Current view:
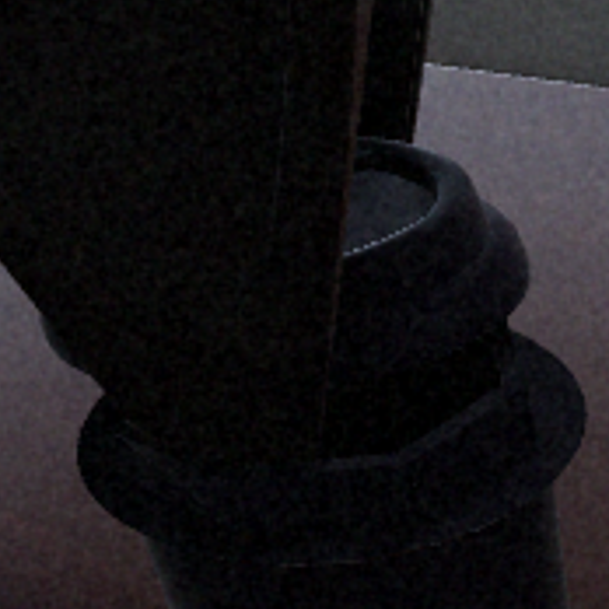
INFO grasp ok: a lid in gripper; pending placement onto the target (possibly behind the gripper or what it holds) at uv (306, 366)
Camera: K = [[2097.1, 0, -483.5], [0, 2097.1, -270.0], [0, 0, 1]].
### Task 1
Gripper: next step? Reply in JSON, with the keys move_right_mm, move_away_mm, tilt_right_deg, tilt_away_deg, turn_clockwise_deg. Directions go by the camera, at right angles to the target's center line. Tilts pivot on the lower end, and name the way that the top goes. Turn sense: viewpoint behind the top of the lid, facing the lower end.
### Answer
{"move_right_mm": 0.7, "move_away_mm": -8.5, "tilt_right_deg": -1, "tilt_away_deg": -4, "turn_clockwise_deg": 0}
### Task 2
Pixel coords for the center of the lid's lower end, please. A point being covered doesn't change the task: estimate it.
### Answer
(277, 293)
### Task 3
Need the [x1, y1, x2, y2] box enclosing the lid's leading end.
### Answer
[43, 206, 532, 398]
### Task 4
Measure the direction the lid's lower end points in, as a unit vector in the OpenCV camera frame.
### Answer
[0.24, 0.97, 0.06]
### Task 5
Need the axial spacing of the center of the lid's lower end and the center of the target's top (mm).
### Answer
2 mm
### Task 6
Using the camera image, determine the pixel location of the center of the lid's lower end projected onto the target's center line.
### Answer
(300, 344)
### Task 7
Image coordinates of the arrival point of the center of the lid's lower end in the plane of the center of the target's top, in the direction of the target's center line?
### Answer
(282, 314)
